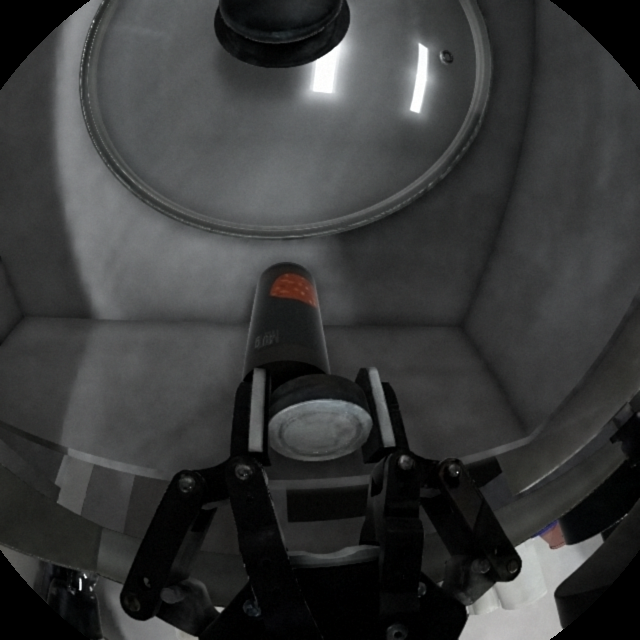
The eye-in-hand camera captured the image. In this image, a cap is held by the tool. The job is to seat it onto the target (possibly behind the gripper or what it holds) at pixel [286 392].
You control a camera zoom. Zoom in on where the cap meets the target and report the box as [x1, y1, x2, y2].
[170, 270, 420, 520]
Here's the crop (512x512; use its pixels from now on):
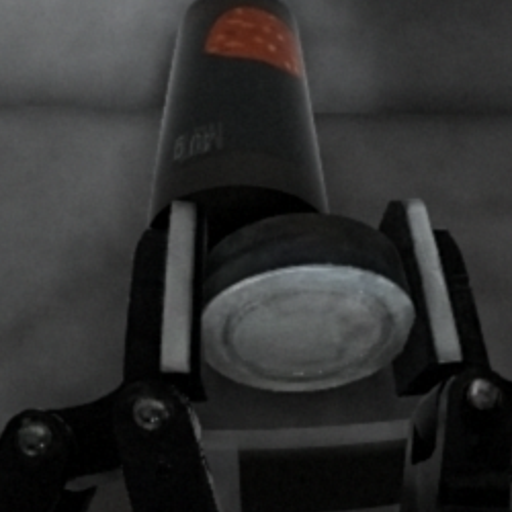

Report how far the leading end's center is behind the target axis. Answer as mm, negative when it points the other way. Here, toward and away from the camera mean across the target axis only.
-2

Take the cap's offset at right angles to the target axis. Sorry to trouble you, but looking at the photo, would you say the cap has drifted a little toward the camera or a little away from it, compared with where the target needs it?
toward

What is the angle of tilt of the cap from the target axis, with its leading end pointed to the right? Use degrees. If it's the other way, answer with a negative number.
0

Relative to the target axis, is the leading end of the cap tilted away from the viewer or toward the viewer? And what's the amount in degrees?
away, 5°

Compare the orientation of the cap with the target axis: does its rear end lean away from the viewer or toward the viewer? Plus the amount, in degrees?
toward, 5°
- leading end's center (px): [301, 286]
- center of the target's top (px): [239, 250]
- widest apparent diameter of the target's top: 189 px
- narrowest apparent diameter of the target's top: 116 px
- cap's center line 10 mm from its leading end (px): [305, 327]
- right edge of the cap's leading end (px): [401, 277]
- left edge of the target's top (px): [145, 253]
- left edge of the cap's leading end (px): [199, 290]
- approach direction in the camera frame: [-0.10, -0.60, 0.79]

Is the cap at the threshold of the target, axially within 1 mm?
no
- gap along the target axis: 11 mm
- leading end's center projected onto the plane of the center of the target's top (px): [296, 241]
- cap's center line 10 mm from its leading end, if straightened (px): [306, 329]
